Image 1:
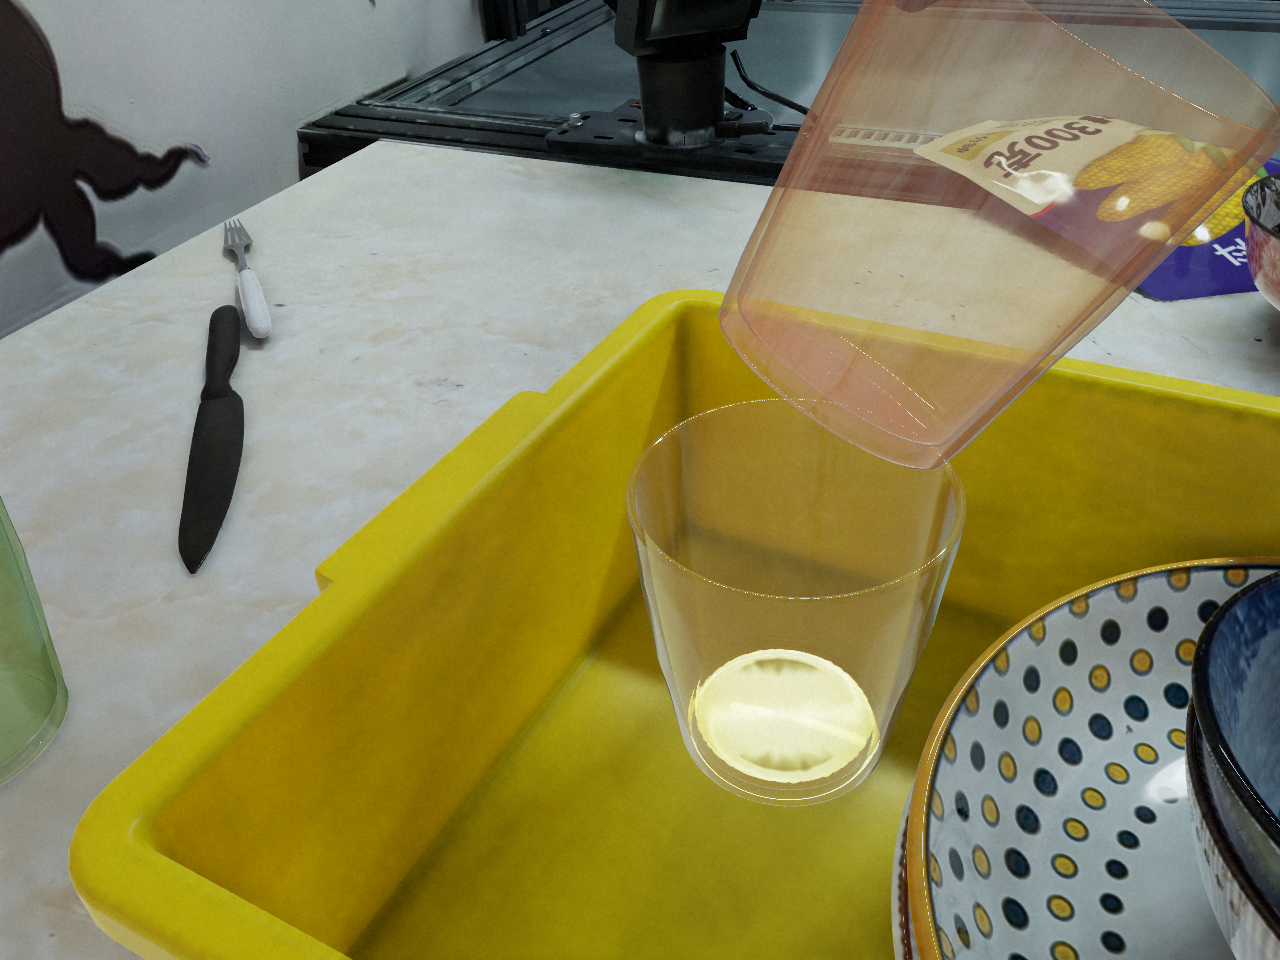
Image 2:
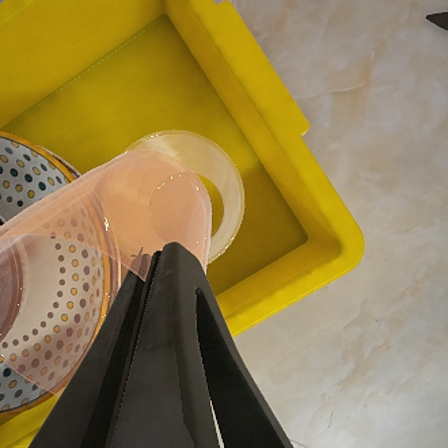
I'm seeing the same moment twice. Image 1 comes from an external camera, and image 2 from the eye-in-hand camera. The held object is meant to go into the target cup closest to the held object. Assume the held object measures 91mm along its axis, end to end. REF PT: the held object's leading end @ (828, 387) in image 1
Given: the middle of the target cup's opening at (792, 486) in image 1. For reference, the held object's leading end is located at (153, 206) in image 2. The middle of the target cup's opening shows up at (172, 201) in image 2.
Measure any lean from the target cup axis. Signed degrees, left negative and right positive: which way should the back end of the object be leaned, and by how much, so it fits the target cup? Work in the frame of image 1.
-31°
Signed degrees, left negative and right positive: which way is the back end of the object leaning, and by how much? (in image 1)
+31°
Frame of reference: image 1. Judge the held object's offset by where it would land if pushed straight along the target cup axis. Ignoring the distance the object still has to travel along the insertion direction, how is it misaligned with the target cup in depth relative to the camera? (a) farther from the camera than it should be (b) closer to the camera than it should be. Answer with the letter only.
b
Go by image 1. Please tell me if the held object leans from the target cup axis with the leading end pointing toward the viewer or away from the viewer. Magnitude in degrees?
toward, 14°
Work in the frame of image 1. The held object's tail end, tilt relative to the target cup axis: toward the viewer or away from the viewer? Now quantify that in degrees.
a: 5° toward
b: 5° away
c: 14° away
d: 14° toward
c
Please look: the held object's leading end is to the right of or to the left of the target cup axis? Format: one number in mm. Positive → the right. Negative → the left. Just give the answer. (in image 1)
7
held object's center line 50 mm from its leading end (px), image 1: (965, 198)
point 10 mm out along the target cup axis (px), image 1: (793, 453)
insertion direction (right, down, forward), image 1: [0.06, 0.80, 0.60]
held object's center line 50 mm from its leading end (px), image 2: (116, 263)
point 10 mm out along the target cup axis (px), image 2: (169, 200)
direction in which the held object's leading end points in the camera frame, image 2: [0.26, -0.55, 0.79]
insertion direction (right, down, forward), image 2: [0.12, -0.02, 0.99]
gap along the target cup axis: 30 mm
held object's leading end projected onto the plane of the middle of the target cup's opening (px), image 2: (162, 210)
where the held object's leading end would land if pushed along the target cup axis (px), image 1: (821, 491)
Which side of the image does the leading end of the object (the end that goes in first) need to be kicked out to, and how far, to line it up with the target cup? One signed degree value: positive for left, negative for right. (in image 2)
9°
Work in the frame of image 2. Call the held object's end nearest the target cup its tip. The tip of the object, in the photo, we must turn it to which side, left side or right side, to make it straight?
left
